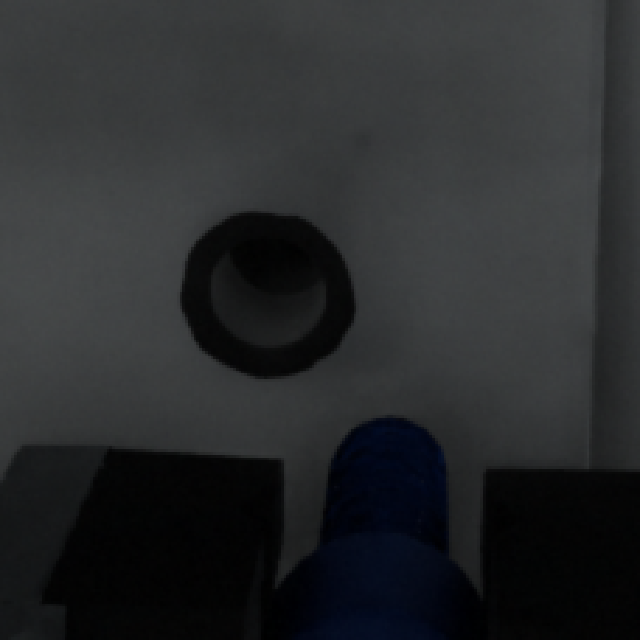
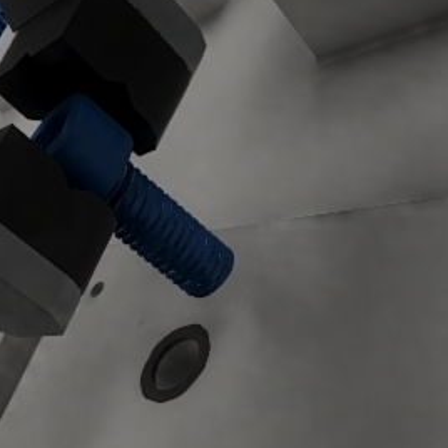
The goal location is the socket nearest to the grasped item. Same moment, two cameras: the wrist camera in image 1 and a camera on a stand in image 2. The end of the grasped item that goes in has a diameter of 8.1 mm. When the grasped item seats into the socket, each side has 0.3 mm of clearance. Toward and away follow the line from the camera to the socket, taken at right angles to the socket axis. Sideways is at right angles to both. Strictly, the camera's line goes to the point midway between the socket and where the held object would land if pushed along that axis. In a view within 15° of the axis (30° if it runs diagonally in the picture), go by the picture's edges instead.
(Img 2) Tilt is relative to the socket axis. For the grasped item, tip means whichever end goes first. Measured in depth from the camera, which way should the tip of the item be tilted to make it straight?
Away from the camera

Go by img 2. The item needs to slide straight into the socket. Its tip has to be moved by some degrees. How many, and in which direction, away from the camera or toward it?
4.6 degrees, away from the camera.

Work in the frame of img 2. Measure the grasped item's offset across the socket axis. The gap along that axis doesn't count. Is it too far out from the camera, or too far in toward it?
Too far in toward the camera, 3.6 mm.

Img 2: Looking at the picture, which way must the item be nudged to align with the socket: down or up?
Down
